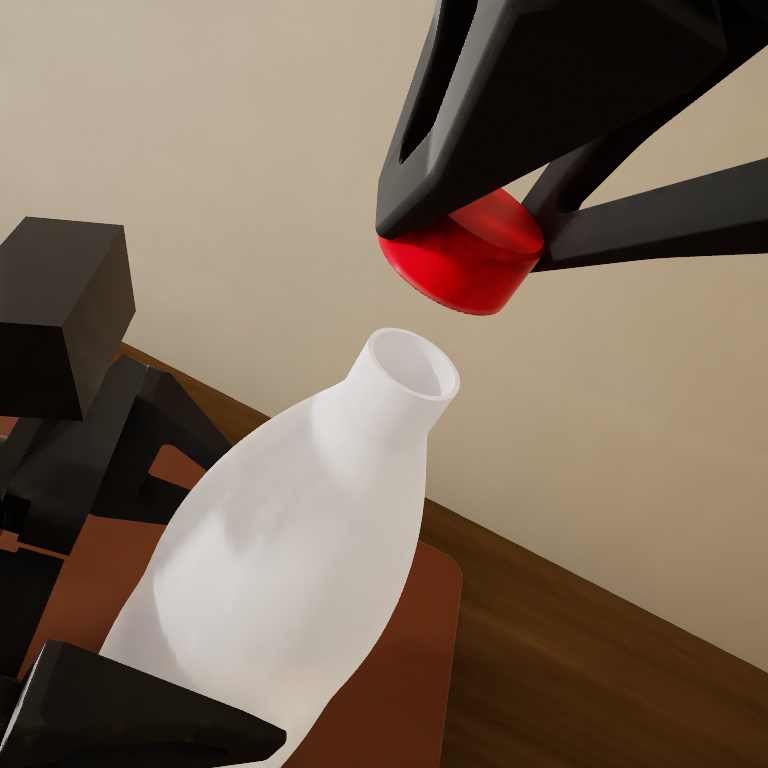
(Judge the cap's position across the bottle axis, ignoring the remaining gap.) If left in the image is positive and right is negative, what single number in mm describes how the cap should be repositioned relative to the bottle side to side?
-6.2 mm

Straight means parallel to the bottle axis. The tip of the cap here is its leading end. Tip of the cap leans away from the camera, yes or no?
Yes

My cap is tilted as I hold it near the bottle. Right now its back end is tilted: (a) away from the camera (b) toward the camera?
b

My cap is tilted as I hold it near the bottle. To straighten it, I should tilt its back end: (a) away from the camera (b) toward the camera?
a

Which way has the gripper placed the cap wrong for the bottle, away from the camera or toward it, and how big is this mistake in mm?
Toward the camera, 4.1 mm.

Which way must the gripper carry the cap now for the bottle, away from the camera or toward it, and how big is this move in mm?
Away from the camera, 4.1 mm.

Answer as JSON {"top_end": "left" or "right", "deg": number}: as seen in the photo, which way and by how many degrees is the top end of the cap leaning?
{"top_end": "right", "deg": 2.4}

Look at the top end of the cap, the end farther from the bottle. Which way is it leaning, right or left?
Right

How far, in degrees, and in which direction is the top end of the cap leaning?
2.4° to the right
